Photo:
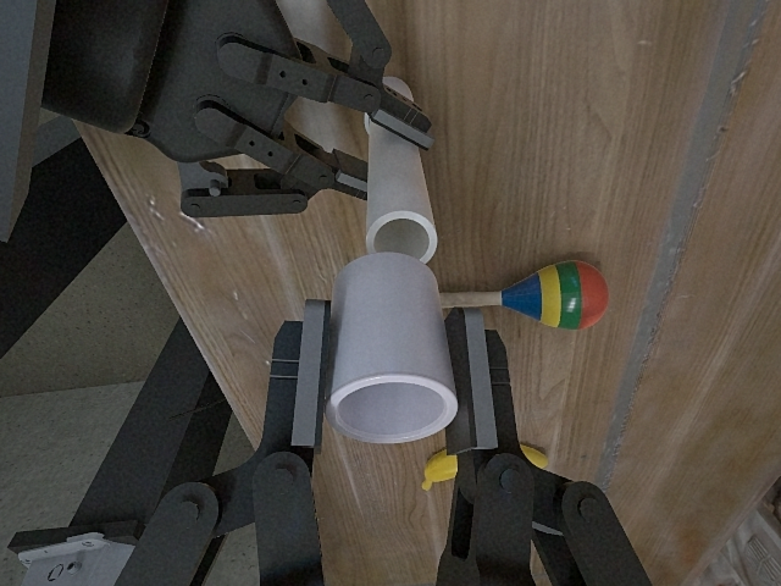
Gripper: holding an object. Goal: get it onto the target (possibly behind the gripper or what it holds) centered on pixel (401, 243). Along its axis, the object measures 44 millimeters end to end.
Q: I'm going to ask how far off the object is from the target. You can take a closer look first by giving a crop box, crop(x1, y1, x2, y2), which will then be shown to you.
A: crop(220, 140, 590, 510)
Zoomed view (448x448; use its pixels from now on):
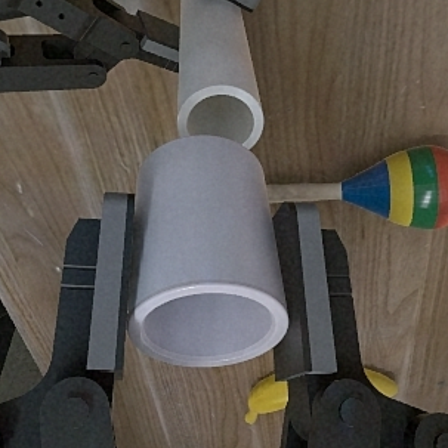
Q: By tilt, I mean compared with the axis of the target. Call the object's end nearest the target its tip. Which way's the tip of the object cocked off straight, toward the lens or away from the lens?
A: Toward
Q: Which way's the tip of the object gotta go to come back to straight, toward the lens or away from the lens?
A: Away
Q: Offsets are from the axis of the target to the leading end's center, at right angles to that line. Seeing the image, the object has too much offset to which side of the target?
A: The left
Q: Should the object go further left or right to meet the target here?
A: right
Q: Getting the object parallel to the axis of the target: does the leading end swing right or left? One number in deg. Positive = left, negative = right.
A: 0
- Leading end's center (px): (200, 182)
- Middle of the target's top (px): (220, 124)
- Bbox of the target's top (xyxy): [177, 85, 263, 159]
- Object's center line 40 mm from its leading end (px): (207, 315)
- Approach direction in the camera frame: [-0.03, -0.61, 0.79]
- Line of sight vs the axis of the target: 32 degrees
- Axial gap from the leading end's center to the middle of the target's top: 28.0 mm
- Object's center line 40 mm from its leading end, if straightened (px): (204, 300)
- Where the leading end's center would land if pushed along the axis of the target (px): (198, 127)
